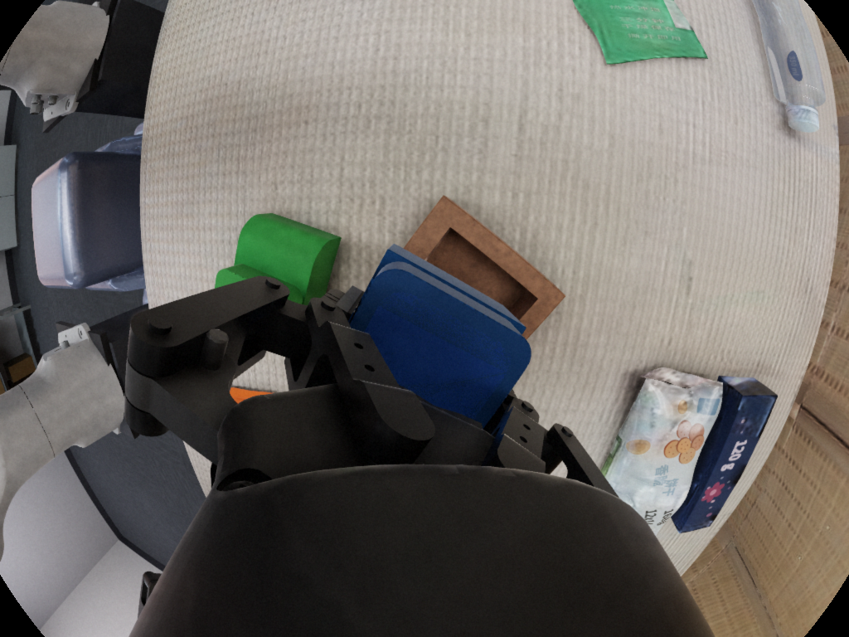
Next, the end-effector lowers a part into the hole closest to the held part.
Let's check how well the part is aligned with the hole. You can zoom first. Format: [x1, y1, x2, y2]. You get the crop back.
[240, 120, 630, 510]
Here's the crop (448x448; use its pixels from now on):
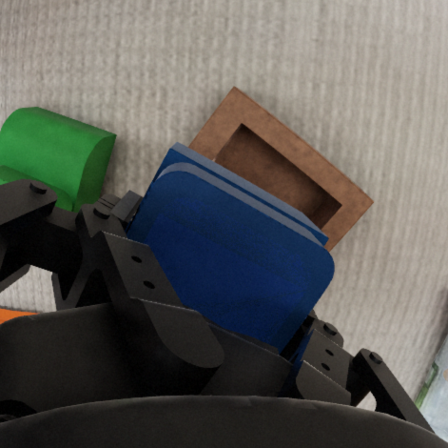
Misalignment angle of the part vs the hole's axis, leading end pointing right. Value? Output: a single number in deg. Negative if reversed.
-9.4
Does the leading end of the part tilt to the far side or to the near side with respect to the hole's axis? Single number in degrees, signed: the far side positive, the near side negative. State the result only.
5.2
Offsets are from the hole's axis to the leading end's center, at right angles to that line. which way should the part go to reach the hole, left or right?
right
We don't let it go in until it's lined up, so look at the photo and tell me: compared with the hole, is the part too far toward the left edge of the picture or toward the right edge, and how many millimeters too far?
Toward the left edge, 16 mm
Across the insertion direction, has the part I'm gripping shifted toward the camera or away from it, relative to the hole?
It has shifted away from the camera.
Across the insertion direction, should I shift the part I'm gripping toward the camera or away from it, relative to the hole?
I should shift it toward the camera.
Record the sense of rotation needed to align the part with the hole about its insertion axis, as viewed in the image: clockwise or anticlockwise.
clockwise
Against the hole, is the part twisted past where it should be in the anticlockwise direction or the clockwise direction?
anticlockwise
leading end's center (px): [205, 240]
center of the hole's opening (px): [252, 213]
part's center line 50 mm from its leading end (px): [208, 288]
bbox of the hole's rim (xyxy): [166, 122, 342, 294]
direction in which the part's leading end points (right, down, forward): [-0.03, -0.27, 0.96]
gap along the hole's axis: 32 mm
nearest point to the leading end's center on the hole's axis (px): [248, 233]
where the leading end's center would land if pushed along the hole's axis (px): [216, 219]
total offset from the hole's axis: 19 mm
